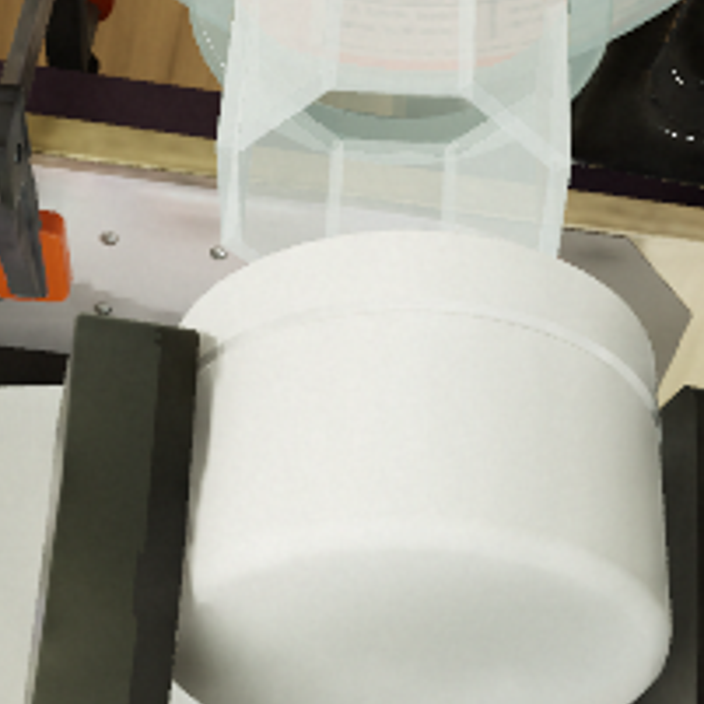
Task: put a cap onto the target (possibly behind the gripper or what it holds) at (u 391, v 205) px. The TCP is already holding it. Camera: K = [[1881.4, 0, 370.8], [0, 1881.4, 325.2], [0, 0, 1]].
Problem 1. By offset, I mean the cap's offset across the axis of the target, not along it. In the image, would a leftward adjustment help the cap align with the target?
Yes

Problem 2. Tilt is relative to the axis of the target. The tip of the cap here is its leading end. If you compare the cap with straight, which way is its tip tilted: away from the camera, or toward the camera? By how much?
Toward the camera, 4 degrees

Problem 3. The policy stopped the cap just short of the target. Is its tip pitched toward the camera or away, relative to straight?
Its tip is pitched toward the camera.

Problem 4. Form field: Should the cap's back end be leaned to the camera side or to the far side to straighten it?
The back end should be leaned 4° to the camera side.
